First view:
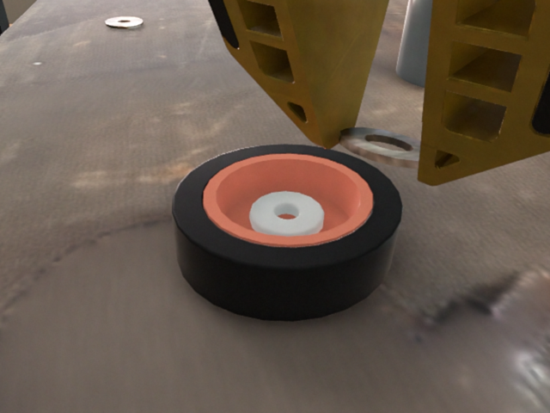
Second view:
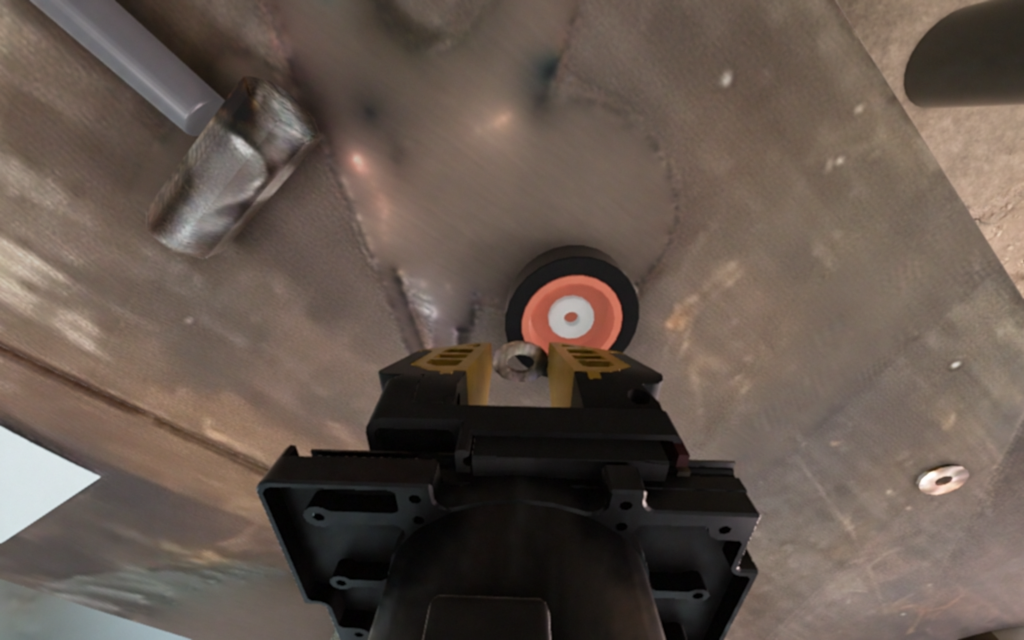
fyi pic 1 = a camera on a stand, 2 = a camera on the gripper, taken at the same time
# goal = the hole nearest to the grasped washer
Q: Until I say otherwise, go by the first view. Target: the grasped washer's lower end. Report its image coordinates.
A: (386, 149)
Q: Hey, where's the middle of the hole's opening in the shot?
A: (288, 192)
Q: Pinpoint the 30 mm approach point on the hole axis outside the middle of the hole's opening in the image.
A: (294, 100)
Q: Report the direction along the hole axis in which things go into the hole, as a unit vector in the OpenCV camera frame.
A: [-0.04, 0.82, 0.57]
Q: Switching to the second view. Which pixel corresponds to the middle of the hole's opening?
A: (571, 324)
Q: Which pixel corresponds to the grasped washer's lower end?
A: (520, 360)
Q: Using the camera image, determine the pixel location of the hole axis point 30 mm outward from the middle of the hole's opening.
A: (579, 358)
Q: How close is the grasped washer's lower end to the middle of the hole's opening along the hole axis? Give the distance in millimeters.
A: 21.2 mm
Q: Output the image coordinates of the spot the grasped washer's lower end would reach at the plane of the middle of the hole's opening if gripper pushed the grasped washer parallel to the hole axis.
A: (521, 337)
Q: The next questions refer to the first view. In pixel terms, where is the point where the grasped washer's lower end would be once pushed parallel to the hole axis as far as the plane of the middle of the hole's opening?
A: (374, 213)
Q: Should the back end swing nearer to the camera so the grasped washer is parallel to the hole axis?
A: yes
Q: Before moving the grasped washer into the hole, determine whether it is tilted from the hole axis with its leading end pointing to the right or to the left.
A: left
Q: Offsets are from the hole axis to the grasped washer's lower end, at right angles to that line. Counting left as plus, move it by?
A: 26.4 mm
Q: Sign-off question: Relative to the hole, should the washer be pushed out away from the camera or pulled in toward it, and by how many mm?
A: Out away from the camera, 5.9 mm
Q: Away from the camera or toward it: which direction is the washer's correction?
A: Away from the camera.
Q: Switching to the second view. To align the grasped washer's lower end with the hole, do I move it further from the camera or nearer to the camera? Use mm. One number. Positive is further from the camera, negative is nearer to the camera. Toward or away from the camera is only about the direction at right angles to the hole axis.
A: -4.5
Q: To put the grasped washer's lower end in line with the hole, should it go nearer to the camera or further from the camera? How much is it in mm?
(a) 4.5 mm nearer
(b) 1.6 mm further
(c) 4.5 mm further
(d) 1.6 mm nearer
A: a
